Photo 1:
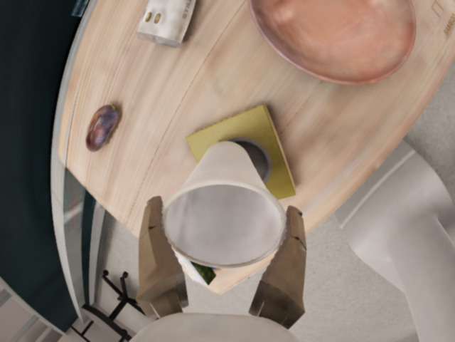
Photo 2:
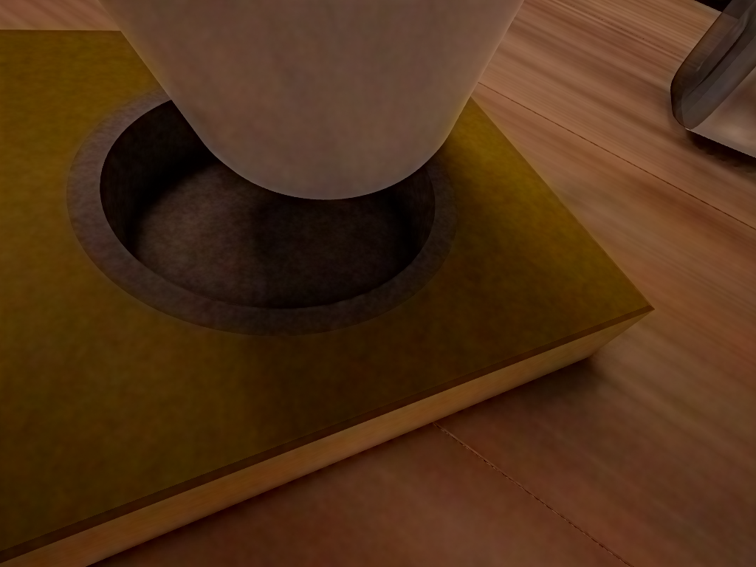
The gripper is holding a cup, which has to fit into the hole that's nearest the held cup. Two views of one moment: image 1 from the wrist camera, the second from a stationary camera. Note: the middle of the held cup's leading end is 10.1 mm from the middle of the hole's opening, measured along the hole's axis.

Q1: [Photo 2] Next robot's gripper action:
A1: Swing the cup's rear end 8 degrees to the right and 15 degrees away from the viewer, pivoting on its leading end. Move the cup 8 mm to the left and 20 mm toward the viewer. Then slide it straight in.
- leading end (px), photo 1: (226, 162)
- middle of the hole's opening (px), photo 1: (242, 165)
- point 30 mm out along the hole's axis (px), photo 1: (237, 174)
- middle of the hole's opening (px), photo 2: (283, 173)
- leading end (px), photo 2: (326, 88)
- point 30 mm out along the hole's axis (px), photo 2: (286, 31)
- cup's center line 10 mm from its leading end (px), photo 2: (323, 51)
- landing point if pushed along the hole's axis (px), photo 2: (322, 126)
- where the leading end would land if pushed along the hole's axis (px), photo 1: (228, 159)
